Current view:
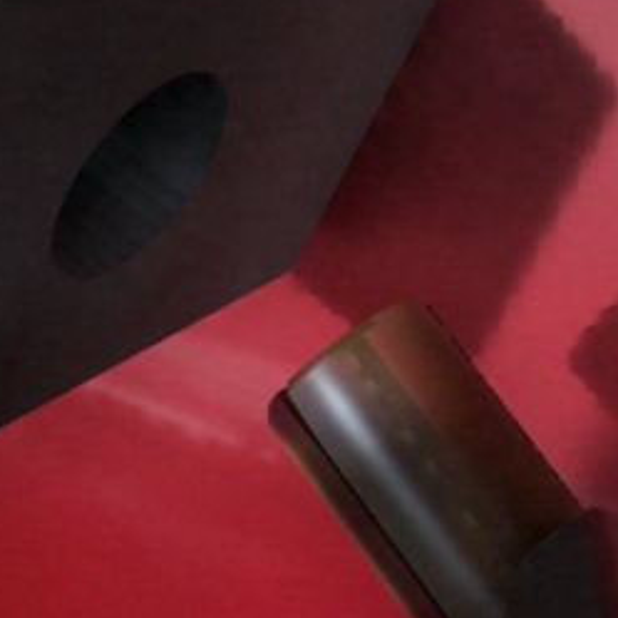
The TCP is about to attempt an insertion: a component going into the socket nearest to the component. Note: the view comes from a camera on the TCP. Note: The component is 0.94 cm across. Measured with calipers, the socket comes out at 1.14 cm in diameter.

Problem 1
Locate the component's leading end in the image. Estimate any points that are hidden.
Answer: (343,358)
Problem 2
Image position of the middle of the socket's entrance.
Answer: (143,179)
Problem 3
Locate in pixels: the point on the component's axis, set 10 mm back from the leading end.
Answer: (471,529)
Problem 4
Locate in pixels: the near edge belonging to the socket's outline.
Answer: (98,143)
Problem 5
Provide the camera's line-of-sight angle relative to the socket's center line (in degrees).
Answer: 67
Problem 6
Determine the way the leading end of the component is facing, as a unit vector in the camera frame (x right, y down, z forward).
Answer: [-0.60, -0.79, 0.12]
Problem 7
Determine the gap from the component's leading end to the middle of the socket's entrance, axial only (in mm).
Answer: 11.6
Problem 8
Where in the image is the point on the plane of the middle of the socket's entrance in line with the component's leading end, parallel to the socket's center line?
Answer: (158,212)
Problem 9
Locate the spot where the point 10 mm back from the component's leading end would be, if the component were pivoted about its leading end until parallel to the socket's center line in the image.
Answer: (511,490)
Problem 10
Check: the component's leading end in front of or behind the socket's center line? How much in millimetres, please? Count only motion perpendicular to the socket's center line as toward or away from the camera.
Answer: 3.7 mm behind
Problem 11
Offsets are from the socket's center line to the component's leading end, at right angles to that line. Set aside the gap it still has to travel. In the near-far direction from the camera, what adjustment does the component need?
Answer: Move it nearer the camera.
